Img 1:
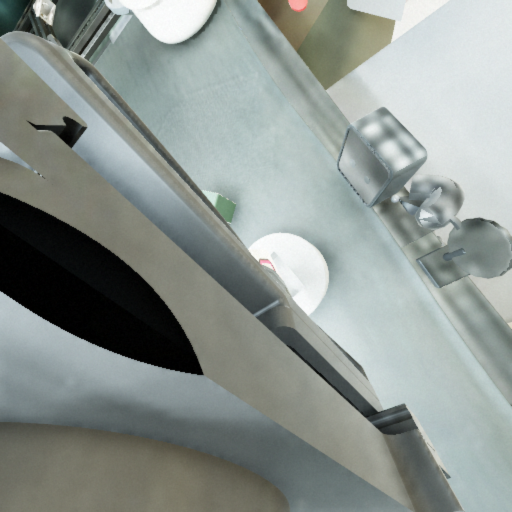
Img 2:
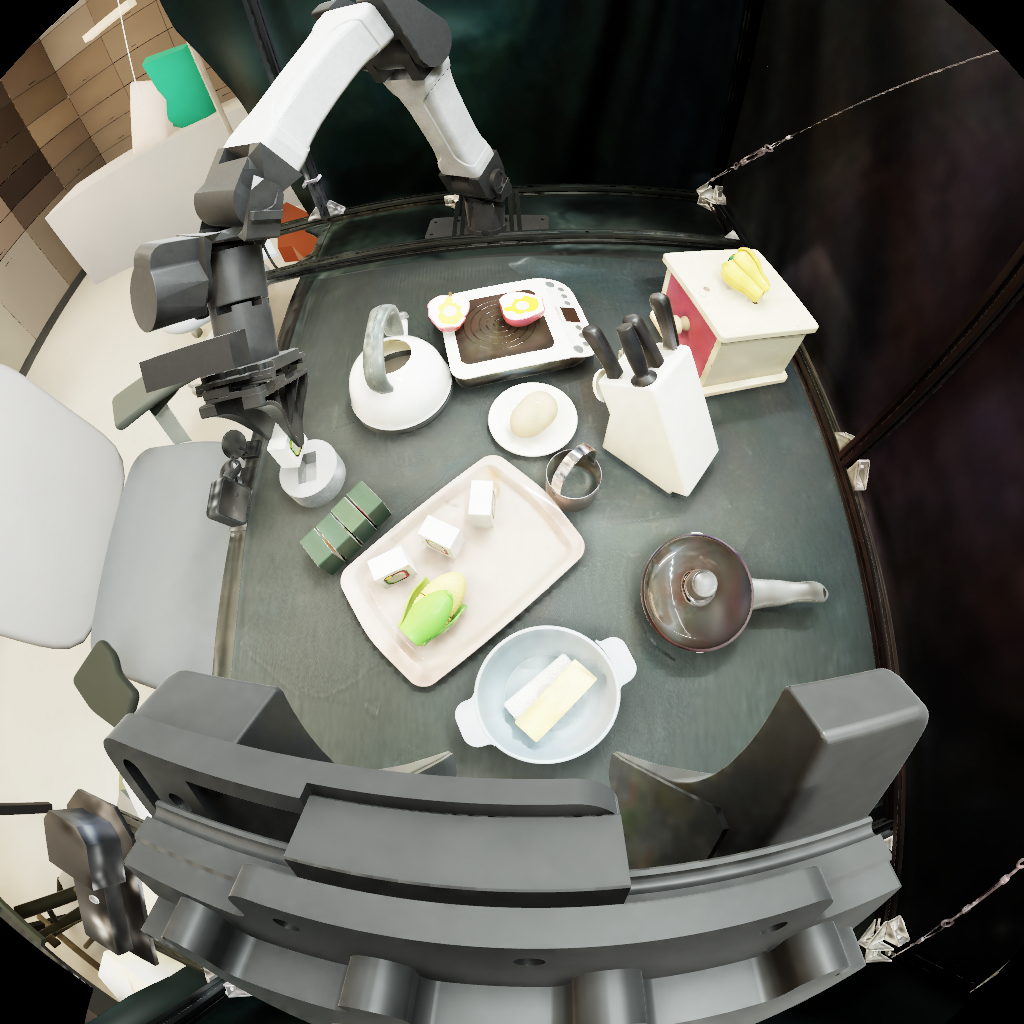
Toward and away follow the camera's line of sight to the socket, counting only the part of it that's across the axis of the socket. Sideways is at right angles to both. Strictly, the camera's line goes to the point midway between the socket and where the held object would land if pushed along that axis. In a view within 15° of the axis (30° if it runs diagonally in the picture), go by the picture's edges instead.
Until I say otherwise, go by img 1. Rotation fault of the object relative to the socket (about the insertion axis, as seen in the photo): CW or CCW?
CW
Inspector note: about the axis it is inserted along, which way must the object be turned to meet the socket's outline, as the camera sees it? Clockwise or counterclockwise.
counterclockwise
